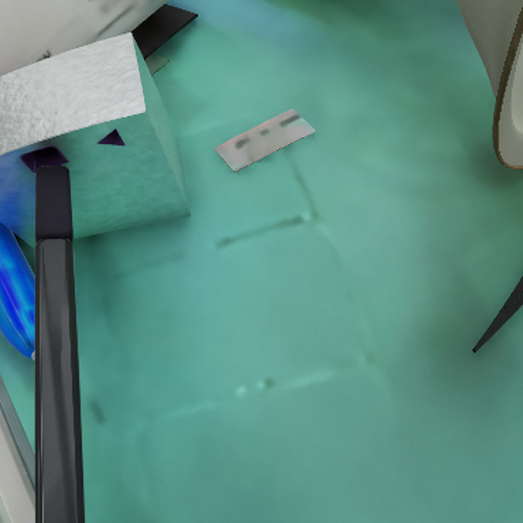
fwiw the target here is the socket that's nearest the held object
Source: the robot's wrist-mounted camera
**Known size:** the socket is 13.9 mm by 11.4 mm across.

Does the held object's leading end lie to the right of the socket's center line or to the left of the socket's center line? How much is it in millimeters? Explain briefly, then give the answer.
Leading end at x=52, y=173, socket at x=43, y=158
Gap along the axis ≈ 3.6 mm
Pushed straight in, it lands at x=52, y=166
Its miss has a component of 8.9 px right
Scale that way ≈ 2.66 px/mm
Offset = 8.9 / 2.66 = 3.3 mm
Answer: 3.3 mm right

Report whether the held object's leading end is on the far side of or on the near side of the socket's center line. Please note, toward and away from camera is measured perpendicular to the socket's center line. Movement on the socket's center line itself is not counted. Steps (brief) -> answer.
Leading end at x=52, y=173, socket at x=43, y=158
Gap along the axis ≈ 3.6 mm
Pushed straight in, it lands at x=52, y=166
Its miss has a component of 7.8 px to the far side
Scale that way ≈ 1.55 px/mm
Offset = 7.8 / 1.55 = 5.0 mm
Answer: Far side

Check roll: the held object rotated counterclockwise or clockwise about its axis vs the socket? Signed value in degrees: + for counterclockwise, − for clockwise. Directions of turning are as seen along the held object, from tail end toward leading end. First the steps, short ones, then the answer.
Across its leading end, its midline runs from x=37, y=174 to x=68, y=173
Matched to the socket, that would run from x=39, y=178 to x=66, y=168
So it's rolled about 25° clockwise
Answer: -25

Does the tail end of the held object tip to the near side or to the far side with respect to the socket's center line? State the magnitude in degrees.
14° to the near side

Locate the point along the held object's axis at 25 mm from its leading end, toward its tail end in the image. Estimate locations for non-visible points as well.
x=53, y=217

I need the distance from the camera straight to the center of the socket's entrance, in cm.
18.1 cm

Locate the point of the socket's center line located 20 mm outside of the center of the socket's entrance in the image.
x=43, y=201

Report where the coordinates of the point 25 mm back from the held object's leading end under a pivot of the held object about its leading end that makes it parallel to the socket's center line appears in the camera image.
x=53, y=228

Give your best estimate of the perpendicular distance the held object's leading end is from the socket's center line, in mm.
6.0
